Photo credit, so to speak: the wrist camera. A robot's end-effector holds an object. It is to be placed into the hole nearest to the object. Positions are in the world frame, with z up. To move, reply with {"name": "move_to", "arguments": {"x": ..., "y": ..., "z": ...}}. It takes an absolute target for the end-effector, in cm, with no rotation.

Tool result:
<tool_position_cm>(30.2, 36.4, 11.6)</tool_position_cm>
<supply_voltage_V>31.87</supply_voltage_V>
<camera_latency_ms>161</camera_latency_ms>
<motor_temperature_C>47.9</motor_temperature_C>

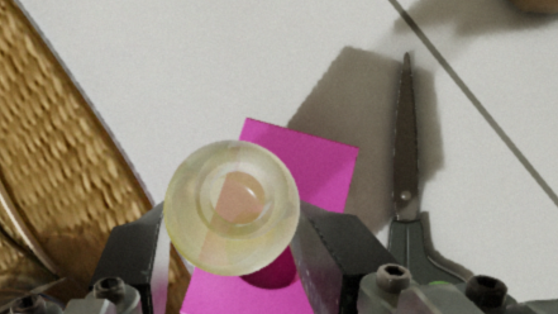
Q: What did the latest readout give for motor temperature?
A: 47.9 C
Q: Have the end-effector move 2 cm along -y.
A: {"name": "move_to", "arguments": {"x": 30.2, "y": 34.4, "z": 11.6}}
